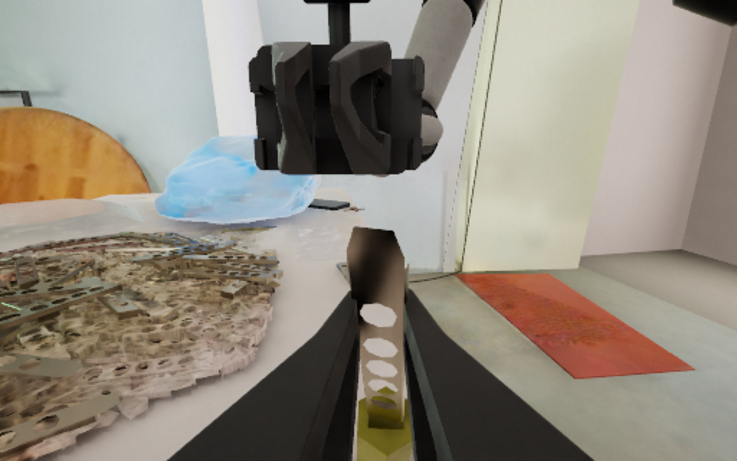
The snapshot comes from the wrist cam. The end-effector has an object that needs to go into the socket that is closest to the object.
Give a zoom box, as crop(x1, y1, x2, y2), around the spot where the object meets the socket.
crop(310, 300, 460, 450)
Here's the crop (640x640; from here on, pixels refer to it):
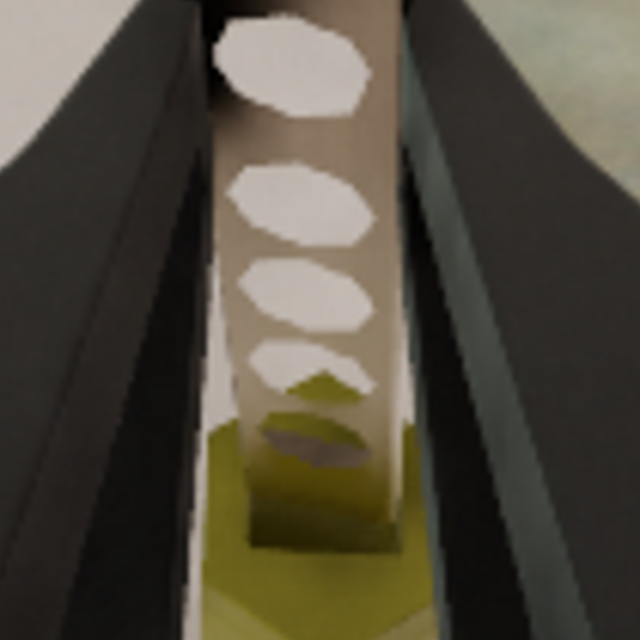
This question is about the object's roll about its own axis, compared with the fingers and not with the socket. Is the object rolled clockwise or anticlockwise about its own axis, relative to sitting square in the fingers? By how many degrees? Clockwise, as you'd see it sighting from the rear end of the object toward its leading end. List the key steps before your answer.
Across its leading end, its midline runs from (252, 460) to (400, 493)
Square in the fingers, that would run from (250, 476) to (400, 477)
So it's rolled about 12° clockwise
=> 12° clockwise
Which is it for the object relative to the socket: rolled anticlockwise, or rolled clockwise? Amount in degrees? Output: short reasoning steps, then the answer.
Across its leading end, its midline runs from (252, 460) to (400, 493)
Matched to the socket, that would run from (250, 476) to (400, 477)
So it's rolled about 12° clockwise
=> 12° clockwise
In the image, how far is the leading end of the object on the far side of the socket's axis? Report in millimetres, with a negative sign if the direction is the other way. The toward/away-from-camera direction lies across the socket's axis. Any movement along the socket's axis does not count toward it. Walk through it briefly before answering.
Leading end at (325, 477), socket at (325, 506)
Gap along the axis ≈ 3.5 mm
Pushed straight in, it lands at (323, 489)
Its miss has a component of 16.3 px further from the camera
Scale that way ≈ 9.21 px/mm
Offset = 16.3 / 9.21 = 1.8 mm
=> +1.8
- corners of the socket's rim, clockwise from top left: (248, 459), (400, 466), (405, 556), (245, 549)
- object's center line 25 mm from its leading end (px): (321, 369)
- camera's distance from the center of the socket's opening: 18.8 cm
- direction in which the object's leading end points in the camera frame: [0.05, 0.78, 0.63]
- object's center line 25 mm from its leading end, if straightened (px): (340, 373)
